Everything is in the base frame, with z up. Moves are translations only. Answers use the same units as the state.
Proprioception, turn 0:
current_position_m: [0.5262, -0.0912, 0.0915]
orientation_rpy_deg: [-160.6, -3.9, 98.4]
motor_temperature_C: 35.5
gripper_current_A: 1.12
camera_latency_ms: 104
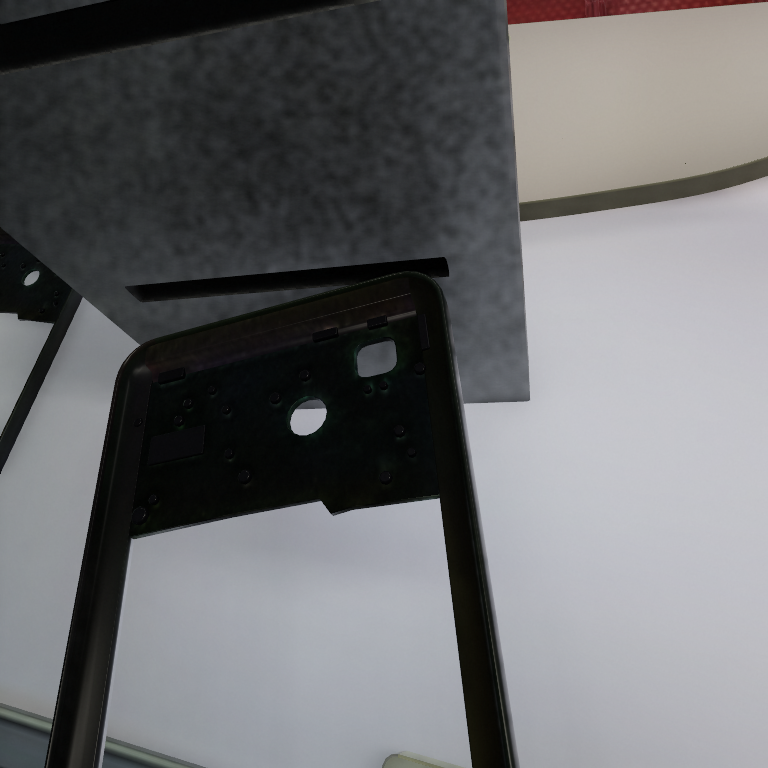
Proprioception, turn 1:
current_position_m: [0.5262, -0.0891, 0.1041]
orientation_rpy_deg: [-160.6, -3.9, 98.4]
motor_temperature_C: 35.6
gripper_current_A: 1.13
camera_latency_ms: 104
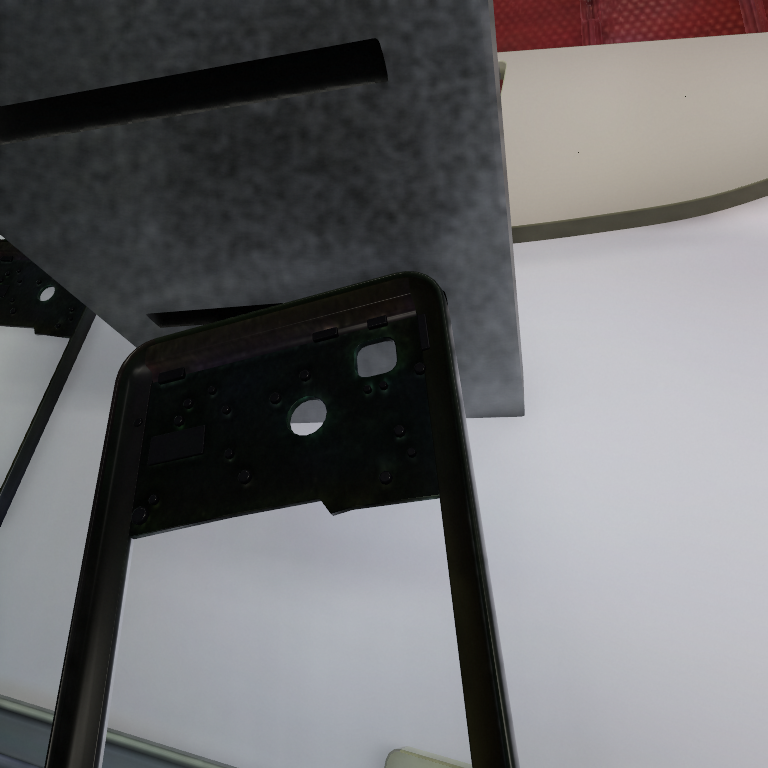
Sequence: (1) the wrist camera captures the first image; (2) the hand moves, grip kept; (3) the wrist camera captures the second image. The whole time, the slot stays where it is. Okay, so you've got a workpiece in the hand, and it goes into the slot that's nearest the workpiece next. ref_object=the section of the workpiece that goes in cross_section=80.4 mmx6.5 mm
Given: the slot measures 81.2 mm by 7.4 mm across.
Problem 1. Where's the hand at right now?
[0.5262, -0.0891, 0.1041]
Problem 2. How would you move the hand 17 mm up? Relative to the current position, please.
[0.0000, 0.0000, 0.0170]
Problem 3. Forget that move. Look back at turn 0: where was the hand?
[0.5262, -0.0912, 0.0915]
